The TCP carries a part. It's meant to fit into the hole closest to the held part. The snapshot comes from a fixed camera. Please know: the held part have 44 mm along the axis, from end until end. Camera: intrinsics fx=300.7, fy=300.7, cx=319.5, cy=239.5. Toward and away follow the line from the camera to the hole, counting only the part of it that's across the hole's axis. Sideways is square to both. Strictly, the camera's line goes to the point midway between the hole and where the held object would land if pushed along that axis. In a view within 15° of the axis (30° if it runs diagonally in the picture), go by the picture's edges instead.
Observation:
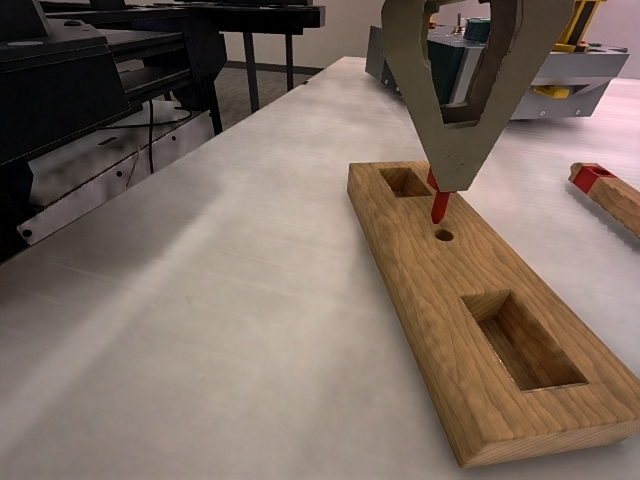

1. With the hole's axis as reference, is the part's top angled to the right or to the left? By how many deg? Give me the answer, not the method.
3° left

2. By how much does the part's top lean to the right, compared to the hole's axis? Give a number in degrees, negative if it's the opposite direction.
-3

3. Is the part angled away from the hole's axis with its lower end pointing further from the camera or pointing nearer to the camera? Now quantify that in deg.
4° nearer

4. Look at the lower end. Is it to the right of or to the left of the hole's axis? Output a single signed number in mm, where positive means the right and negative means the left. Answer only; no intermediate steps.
-5.8

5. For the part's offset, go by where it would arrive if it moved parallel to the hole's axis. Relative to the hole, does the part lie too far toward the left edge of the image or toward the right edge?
It lies too far toward the left edge.

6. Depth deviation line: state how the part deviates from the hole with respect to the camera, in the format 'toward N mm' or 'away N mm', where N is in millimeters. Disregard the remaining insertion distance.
away 3.2 mm

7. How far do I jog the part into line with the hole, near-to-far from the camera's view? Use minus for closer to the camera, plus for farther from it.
-3.2 mm
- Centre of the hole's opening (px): [443, 235]
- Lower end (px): [435, 223]
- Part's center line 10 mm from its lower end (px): [439, 207]
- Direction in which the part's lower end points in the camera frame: [-0.01, 0.83, 0.55]
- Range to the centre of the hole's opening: 17.7 cm
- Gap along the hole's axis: 3.9 mm
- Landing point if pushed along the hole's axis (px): [433, 228]
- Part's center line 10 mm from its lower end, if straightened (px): [440, 207]
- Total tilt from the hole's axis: 5°
